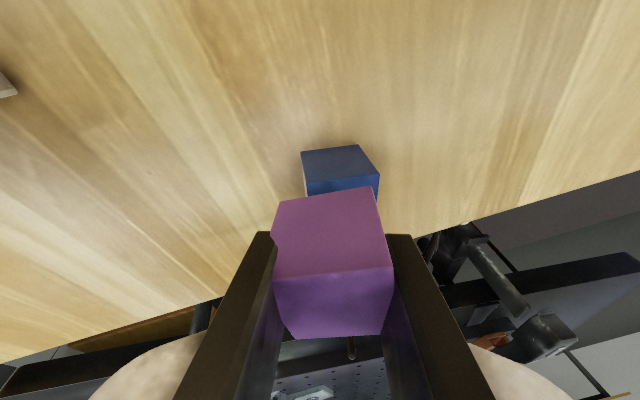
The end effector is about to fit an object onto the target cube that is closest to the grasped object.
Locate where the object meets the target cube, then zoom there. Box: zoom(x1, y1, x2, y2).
zoom(160, 70, 440, 350)
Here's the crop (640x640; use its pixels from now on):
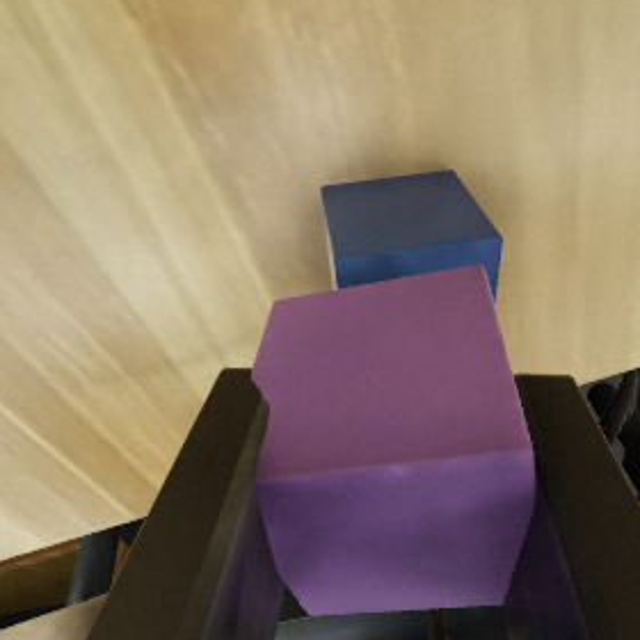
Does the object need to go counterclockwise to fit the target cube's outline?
No
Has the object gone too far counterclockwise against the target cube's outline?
Yes
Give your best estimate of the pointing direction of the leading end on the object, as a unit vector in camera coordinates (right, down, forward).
[0.04, -0.60, 0.80]
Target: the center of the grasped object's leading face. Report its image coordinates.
[395, 357]
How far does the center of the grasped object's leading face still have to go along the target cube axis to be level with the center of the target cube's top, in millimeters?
14.0 mm
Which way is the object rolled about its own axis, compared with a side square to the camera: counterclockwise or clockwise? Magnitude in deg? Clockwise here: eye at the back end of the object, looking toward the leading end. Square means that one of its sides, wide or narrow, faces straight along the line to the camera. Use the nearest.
counterclockwise, 11.4°
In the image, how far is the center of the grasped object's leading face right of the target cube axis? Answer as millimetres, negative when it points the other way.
-5.4
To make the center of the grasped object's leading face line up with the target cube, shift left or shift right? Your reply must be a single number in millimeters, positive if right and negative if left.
+5.4
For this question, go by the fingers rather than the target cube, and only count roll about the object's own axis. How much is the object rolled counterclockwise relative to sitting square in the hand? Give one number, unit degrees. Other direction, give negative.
+13.0
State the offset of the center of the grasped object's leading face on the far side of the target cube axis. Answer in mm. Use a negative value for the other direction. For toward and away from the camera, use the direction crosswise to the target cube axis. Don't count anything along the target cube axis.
-6.9
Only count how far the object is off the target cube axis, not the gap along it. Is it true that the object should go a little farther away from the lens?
Yes
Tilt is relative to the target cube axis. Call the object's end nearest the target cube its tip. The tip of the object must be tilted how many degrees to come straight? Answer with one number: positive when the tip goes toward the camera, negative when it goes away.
+3.9°
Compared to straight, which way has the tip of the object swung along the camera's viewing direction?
Away from the camera
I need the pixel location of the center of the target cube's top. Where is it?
[420, 315]
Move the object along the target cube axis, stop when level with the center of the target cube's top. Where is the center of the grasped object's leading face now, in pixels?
[377, 294]
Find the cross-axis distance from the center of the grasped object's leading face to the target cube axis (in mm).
8.8 mm
